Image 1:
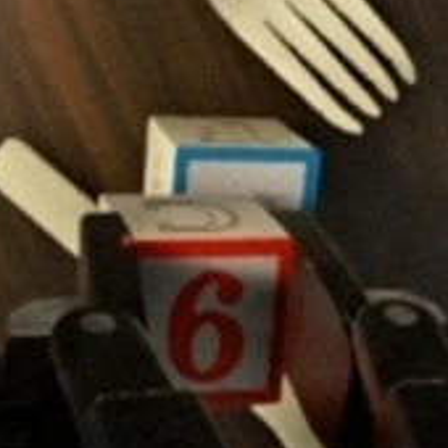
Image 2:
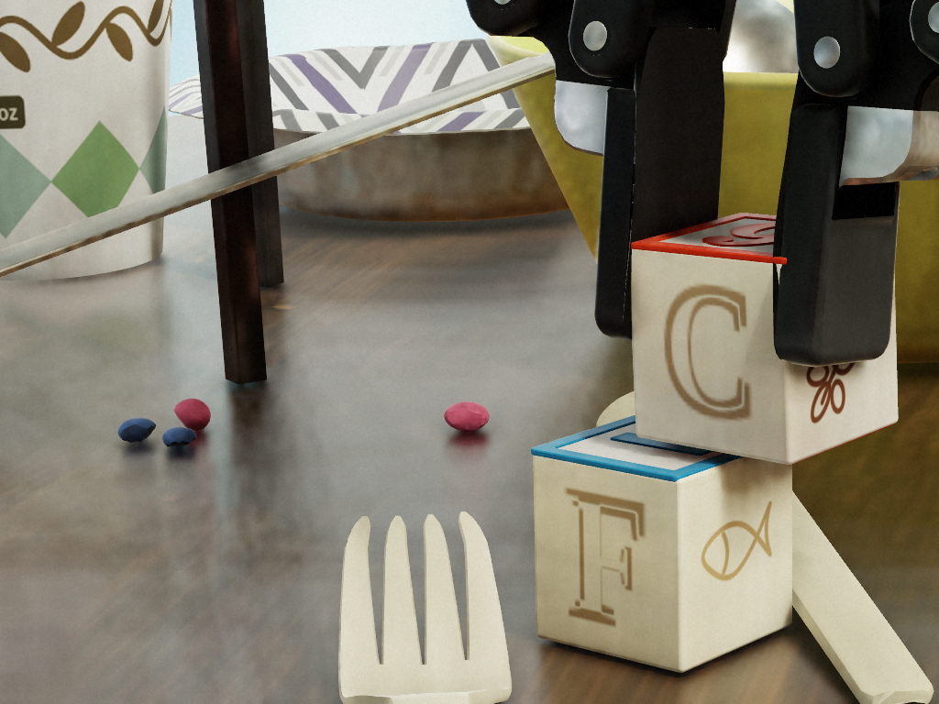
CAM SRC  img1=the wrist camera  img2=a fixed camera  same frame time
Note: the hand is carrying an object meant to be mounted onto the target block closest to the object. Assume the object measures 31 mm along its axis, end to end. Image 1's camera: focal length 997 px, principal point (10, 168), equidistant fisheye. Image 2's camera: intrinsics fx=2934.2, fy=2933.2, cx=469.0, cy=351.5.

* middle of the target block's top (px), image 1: (242, 220)
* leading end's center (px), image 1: (172, 268)
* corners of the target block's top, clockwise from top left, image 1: (170, 146), (321, 148), (308, 289), (162, 290)
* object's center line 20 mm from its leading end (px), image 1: (190, 305)
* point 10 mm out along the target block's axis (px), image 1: (254, 234)
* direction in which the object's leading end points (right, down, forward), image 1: [0.00, -0.22, 0.98]
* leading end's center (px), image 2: (767, 430)
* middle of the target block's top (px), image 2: (660, 442)
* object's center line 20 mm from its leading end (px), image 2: (766, 302)
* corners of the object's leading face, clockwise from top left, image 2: (633, 438), (746, 397), (900, 423), (790, 467)
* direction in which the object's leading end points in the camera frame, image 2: [0.03, 0.97, 0.23]
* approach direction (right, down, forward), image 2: [0.03, 0.97, 0.23]
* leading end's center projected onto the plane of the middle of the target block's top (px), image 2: (767, 441)
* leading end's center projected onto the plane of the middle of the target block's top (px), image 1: (170, 265)
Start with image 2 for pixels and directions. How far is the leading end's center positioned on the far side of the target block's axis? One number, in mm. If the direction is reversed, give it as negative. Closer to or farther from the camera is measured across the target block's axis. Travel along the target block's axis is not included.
-0.7
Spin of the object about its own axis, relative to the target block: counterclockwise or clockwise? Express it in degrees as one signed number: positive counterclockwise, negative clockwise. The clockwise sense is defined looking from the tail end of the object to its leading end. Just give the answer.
1
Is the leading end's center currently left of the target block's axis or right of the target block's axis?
right
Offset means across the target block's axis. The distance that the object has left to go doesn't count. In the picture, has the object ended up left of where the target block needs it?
No
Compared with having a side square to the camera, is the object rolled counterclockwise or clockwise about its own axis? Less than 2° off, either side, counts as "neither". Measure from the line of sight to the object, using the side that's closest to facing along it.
clockwise
